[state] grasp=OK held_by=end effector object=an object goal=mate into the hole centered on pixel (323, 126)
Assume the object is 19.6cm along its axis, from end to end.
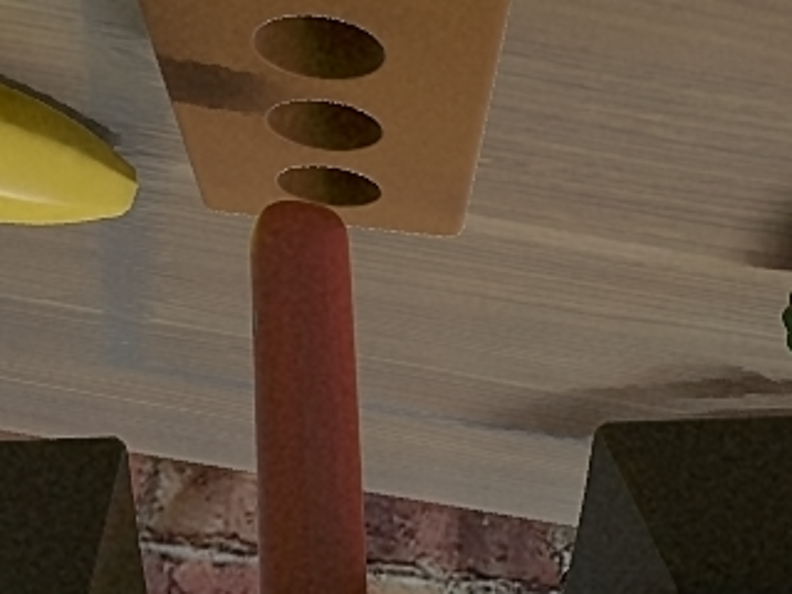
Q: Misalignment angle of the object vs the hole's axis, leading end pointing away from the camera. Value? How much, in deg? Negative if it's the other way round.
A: 5

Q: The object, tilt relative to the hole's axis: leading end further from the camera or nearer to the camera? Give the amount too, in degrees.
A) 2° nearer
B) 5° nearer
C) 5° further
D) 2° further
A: C

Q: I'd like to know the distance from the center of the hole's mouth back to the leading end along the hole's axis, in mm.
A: 18.8

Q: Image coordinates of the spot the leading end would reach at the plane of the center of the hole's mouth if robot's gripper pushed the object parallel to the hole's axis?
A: (312, 99)

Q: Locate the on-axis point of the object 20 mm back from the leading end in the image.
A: (292, 337)

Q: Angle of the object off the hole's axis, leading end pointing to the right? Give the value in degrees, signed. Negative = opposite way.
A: -5

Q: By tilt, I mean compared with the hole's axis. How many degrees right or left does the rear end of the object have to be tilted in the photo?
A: 5° left.

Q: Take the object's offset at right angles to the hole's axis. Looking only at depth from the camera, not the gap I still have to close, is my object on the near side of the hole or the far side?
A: It's on the near side.

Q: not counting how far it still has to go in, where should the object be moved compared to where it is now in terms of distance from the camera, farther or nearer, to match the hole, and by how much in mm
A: farther, 10.0 mm
